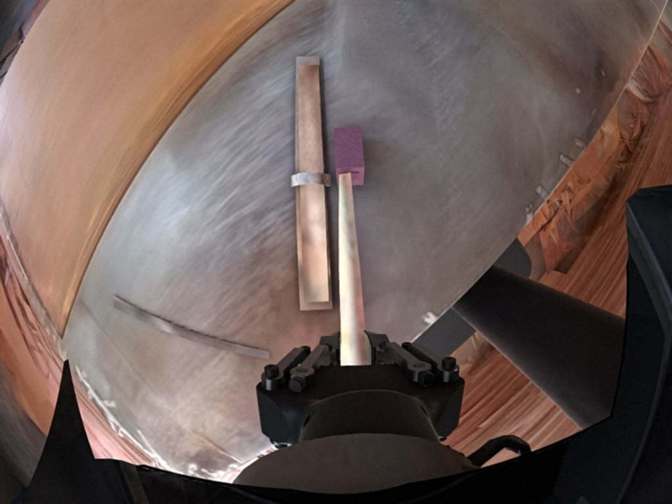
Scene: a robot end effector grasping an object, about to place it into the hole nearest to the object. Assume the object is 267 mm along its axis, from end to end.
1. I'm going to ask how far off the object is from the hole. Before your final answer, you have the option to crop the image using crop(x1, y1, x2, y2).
crop(290, 140, 390, 240)
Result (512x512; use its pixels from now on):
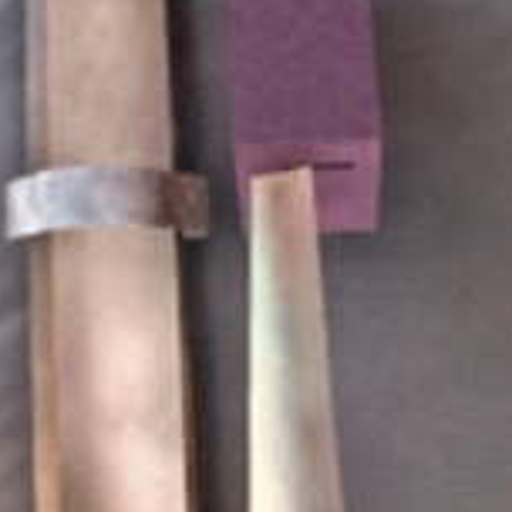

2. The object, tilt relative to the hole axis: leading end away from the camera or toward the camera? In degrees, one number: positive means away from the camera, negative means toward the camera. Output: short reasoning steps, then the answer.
If it were straight, the object would be seen about 61° from end-on
It's seen about 52° from end-on
Its back end leans 61 - 52 = 9° toward the camera, so its leading end points away from the camera
Final answer: +9

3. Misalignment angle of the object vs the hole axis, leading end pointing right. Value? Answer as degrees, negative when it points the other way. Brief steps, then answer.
Leading end at (281, 172)
50 mm back along its center line: (291, 388)
If it were straight, that would be at (293, 407)
The difference has a component of 0.1 px left
At about 5.45 px/mm, that's 0.1 / 5.45 = 0.0 mm
Its back end leans asin(0.0 / 50) = 0° that way
Final answer: 0
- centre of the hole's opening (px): (317, 166)
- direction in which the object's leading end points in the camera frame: [-0.02, -0.92, 0.39]
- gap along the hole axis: 1.1 mm
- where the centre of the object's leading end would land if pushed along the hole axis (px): (280, 167)
